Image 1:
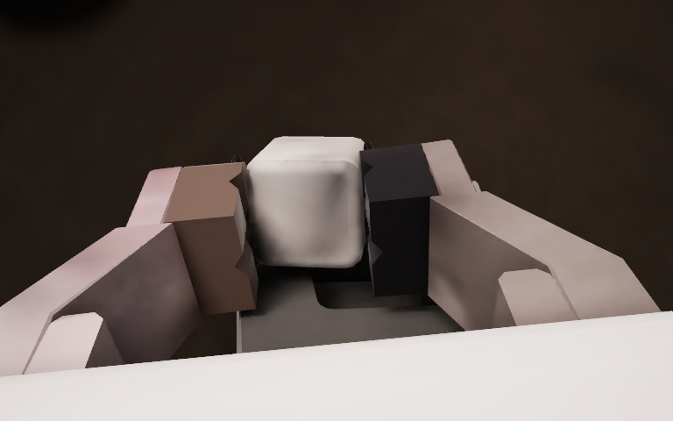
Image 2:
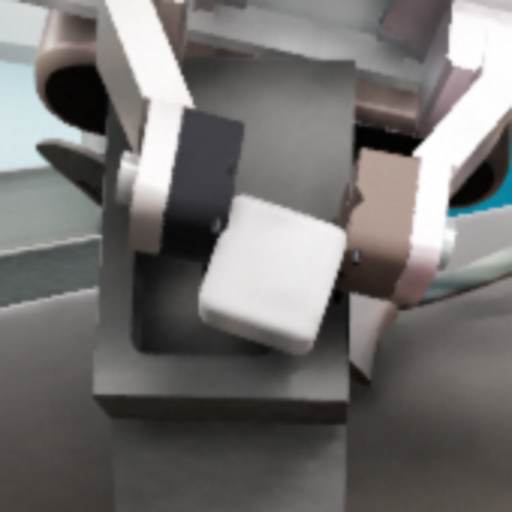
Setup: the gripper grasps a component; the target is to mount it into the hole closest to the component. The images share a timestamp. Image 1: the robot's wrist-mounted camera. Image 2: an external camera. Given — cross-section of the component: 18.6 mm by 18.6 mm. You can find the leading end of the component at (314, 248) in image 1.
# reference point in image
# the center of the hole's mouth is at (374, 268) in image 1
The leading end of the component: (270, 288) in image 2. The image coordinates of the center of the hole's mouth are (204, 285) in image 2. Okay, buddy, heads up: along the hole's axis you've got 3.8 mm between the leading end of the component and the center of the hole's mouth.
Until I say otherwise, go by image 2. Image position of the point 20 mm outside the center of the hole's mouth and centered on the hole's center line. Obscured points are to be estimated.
(191, 246)

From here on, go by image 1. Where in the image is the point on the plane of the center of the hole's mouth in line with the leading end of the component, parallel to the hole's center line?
(312, 266)

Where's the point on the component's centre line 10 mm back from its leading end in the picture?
(312, 194)

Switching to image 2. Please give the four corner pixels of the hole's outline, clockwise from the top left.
(136, 216), (277, 219), (273, 357), (129, 353)

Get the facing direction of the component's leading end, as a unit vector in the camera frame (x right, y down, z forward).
[-0.09, 0.04, 1.00]

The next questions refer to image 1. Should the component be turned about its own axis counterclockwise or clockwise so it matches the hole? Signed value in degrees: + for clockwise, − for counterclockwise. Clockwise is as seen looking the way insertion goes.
-17

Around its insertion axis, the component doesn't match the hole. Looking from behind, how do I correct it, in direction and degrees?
Counter-clockwise by 17°

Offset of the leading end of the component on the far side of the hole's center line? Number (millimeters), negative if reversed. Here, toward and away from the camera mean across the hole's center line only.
-1

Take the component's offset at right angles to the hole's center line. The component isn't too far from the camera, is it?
No, it isn't.

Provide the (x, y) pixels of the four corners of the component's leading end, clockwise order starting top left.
(276, 228), (367, 230), (360, 272), (251, 268)

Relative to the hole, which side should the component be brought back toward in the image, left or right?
Right

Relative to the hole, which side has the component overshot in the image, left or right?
Left

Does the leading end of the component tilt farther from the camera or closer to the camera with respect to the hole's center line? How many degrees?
6° closer

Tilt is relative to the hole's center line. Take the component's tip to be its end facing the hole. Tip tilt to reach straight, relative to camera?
6° away from the camera.

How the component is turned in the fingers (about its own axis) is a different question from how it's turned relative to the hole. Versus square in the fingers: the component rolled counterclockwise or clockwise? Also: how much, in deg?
9° clockwise

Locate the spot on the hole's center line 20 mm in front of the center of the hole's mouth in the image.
(386, 166)

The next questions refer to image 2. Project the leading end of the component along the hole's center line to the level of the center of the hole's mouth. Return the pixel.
(271, 295)

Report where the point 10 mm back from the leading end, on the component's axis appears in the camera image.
(271, 277)

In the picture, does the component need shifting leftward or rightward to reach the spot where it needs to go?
It needs shifting leftward.

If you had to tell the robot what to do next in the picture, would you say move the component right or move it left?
I'd say move it left.
